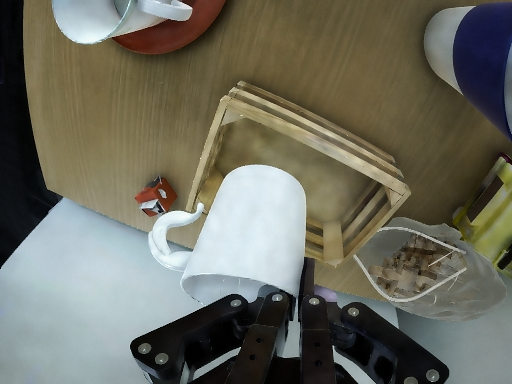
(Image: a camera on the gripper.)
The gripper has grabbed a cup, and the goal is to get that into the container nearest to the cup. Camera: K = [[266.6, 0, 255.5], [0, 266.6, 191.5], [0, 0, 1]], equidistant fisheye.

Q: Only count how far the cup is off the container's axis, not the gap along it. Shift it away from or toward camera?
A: Away

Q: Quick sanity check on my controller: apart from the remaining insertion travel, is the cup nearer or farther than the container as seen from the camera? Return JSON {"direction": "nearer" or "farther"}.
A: {"direction": "nearer"}

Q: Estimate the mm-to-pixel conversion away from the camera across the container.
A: 1.0

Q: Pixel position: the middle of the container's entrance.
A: [292, 202]

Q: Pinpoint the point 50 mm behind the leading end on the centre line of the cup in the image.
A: [250, 254]

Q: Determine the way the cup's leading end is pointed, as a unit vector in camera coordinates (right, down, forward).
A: [0.17, -0.73, 0.66]

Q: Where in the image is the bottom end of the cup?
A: [262, 196]

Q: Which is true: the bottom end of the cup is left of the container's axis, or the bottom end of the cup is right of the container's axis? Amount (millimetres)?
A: Left, 24 mm

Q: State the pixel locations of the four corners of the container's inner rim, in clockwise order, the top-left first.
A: [225, 107], [404, 195], [335, 266], [191, 207]

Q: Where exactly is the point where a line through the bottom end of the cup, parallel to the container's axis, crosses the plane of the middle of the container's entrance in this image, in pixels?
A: [264, 190]

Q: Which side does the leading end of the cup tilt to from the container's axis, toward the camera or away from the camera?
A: Toward

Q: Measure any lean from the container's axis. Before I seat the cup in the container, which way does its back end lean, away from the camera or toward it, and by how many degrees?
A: Away from the camera, by 11 degrees.
